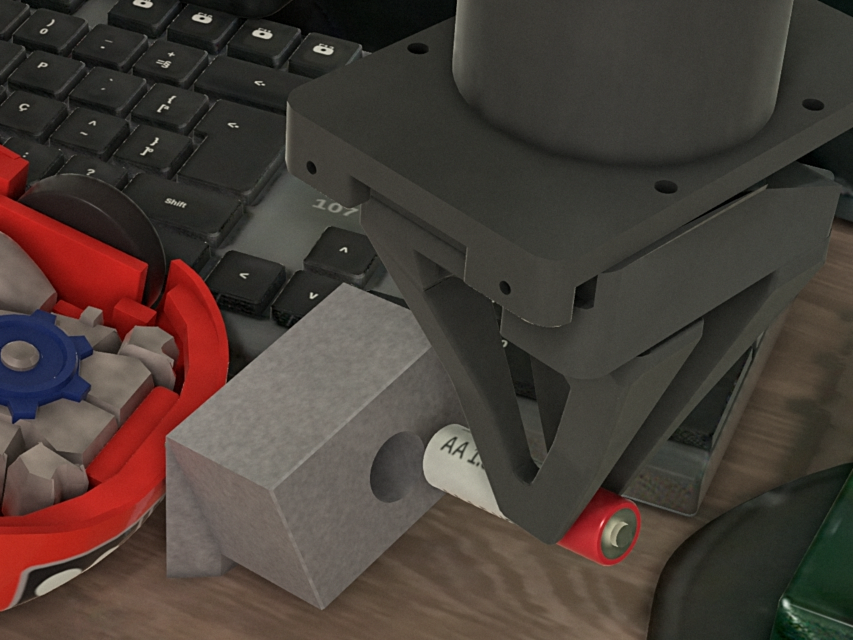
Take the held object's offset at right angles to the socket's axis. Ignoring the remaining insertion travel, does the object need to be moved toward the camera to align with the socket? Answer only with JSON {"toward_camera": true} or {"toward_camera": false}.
{"toward_camera": true}
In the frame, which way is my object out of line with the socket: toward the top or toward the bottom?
top
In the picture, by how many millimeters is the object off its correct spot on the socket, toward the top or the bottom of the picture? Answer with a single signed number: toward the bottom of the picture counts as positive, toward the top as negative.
-6.6 mm
